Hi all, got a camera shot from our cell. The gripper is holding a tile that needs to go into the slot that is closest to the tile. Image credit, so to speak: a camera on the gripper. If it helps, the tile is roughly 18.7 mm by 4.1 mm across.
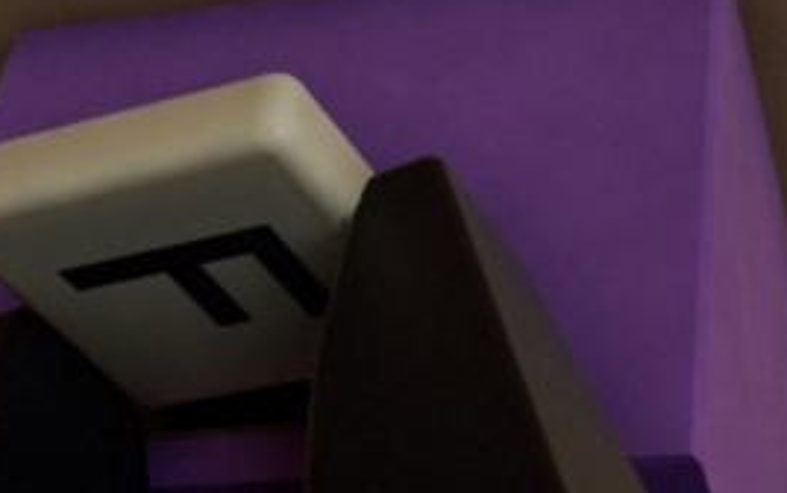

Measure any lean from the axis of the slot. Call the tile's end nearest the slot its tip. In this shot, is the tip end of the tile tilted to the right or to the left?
It's tilted to the right.
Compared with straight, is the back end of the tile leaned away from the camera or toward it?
Toward the camera
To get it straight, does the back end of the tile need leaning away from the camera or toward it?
Away from the camera
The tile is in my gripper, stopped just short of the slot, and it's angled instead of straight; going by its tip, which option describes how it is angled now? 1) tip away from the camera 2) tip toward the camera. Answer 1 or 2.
1
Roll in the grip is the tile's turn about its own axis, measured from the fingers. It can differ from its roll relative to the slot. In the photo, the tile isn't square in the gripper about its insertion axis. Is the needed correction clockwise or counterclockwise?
Counterclockwise
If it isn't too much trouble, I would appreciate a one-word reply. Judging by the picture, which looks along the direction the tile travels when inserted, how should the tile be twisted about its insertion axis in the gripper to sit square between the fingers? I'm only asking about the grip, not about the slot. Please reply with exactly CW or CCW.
CCW
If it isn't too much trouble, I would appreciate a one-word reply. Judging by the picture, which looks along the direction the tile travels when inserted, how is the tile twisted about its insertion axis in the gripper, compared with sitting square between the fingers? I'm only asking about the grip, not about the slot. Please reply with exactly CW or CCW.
CW
